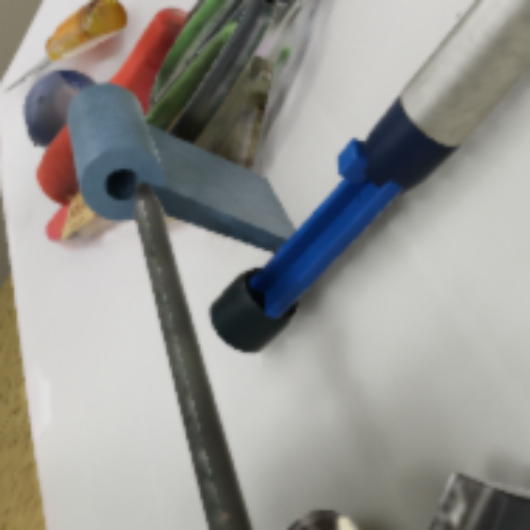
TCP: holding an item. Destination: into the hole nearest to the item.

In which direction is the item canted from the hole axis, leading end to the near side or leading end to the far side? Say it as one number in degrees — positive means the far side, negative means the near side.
+0.8

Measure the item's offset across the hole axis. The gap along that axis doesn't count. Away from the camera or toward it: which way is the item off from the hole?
away

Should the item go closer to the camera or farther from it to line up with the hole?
Closer
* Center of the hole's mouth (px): [122, 184]
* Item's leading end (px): [142, 187]
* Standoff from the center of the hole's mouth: 0.4 mm
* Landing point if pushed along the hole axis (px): [142, 187]
